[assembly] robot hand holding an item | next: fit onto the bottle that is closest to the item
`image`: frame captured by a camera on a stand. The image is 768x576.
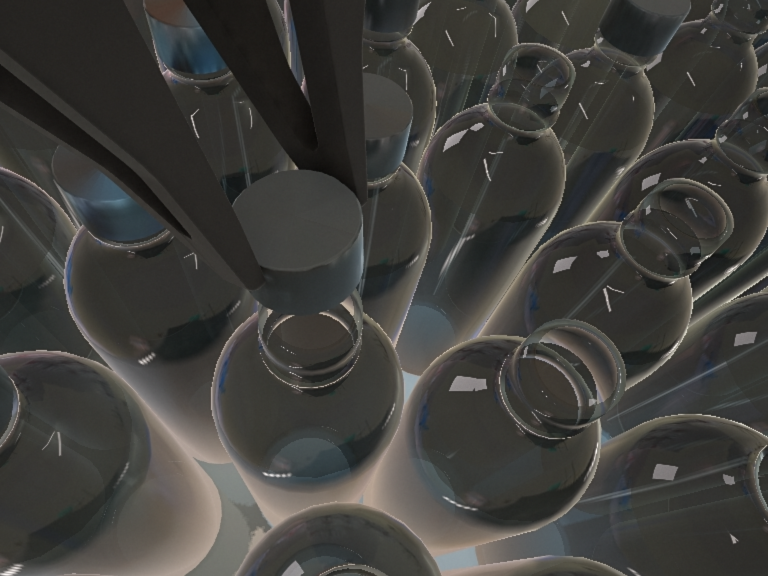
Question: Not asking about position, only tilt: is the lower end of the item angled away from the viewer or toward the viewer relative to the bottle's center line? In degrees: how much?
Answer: 4 degrees toward
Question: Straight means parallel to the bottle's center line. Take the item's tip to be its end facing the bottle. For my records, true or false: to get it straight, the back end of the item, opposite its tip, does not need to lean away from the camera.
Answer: True
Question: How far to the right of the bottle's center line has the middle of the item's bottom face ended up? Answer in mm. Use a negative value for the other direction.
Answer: -2
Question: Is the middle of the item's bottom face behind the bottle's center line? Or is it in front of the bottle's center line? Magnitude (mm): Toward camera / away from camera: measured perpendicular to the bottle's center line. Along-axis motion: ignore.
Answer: 9 mm behind
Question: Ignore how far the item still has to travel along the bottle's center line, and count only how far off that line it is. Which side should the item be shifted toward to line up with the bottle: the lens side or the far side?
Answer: the lens side
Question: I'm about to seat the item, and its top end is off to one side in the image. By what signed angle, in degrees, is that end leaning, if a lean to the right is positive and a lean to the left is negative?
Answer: -6°
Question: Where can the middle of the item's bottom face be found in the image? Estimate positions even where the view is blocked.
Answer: (303, 264)
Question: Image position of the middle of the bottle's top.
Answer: (311, 309)
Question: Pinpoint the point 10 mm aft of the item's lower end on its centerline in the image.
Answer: (298, 237)
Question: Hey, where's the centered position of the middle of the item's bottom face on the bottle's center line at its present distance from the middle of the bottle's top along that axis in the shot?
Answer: (311, 299)
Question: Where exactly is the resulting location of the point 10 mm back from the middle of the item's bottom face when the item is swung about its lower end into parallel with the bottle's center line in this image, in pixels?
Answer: (303, 239)
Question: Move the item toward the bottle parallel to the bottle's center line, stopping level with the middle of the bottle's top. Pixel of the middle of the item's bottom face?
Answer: (303, 275)
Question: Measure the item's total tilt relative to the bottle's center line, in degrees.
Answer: 7
